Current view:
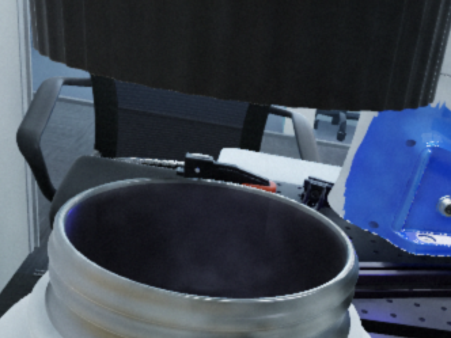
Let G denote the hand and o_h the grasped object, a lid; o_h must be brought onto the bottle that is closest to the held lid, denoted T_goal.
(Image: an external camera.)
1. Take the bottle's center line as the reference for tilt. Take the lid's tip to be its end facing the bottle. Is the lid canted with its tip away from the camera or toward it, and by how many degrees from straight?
Tip toward the camera, 3°
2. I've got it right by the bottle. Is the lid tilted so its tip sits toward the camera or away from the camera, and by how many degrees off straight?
Tip toward the camera, 3°
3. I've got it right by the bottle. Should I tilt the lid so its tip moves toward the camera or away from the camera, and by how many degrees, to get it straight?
Tip away from the camera, 3°
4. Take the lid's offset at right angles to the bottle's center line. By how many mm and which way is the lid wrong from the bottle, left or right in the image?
2.5 mm right
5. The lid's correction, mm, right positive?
-2.5 mm
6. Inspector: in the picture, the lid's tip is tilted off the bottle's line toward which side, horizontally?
Right
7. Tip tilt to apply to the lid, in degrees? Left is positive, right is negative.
+2°
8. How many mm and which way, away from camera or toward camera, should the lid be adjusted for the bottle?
3.3 mm toward the camera.
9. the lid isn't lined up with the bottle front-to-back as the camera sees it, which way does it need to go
forward, toward the camera
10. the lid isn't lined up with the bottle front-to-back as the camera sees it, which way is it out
back, away from the camera
